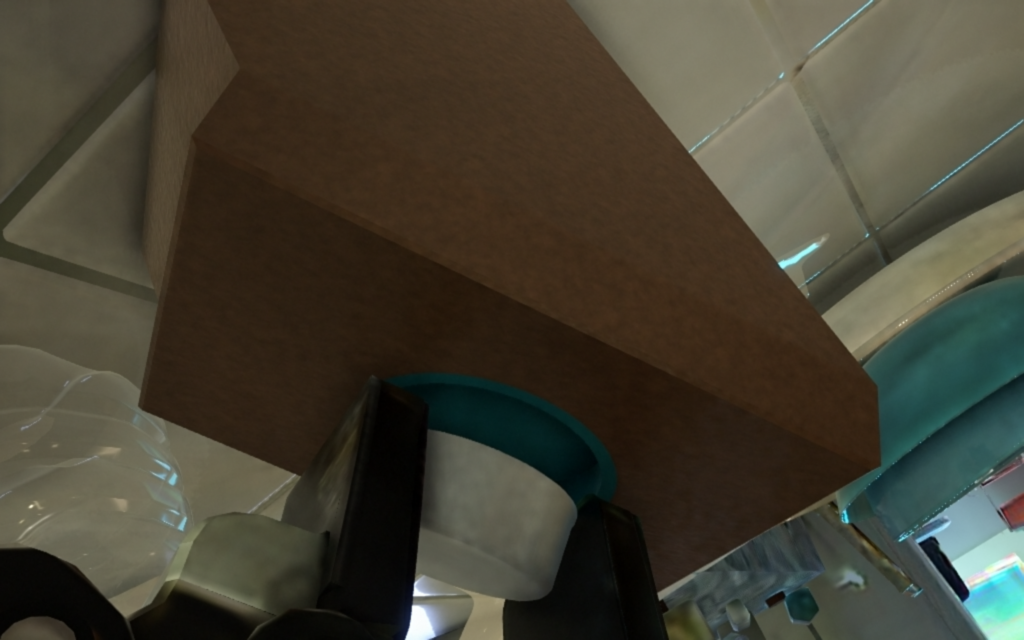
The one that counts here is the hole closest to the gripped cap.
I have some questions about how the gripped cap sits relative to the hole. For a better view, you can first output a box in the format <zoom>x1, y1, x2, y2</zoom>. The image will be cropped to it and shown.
<zoom>200, 210, 620, 630</zoom>
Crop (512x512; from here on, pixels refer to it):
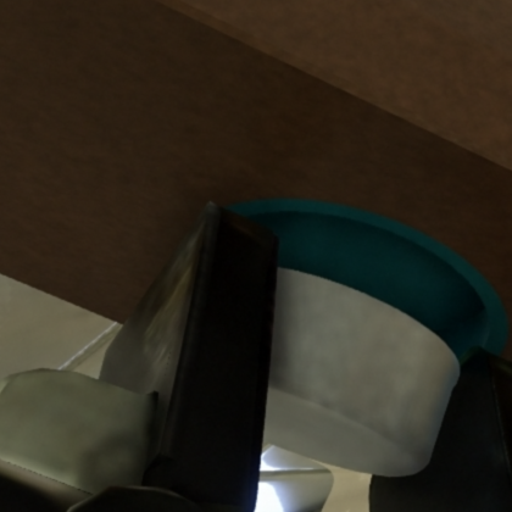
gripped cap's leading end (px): x=331, y=327
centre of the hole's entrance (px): x=340, y=302
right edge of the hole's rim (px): x=485, y=344
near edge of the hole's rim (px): x=365, y=220
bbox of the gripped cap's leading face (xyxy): [205, 262, 460, 385]
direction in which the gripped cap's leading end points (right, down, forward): [0.32, -0.82, 0.47]
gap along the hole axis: 4.9 mm
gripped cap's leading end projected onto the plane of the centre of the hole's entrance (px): x=343, y=288

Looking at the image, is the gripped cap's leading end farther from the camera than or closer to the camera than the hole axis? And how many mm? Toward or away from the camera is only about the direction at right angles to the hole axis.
closer, 3.0 mm

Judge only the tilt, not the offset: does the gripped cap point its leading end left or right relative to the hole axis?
right

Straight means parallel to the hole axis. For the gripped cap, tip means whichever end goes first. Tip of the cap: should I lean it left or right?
Left.

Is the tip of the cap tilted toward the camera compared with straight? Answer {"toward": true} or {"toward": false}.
{"toward": true}

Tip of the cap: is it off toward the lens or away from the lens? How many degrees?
Toward the lens, 11°
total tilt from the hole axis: 12°
